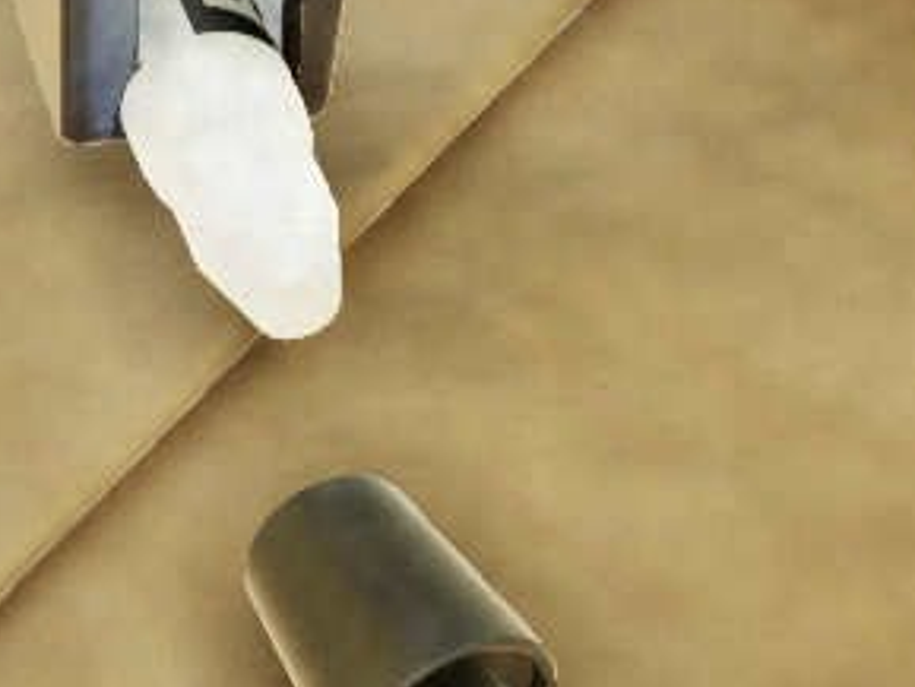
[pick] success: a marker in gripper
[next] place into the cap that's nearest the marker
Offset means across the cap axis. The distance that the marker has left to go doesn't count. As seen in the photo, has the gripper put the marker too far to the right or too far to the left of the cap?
It has put it too far to the right.
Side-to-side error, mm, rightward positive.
10.5 mm
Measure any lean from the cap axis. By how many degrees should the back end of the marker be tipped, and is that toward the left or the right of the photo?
11°, toward the left.
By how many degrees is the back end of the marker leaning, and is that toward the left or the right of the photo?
11°, toward the right.
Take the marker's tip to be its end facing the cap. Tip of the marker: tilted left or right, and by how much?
Left by 11°
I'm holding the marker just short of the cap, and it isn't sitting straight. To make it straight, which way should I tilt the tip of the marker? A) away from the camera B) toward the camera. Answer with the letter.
B
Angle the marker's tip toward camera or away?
toward
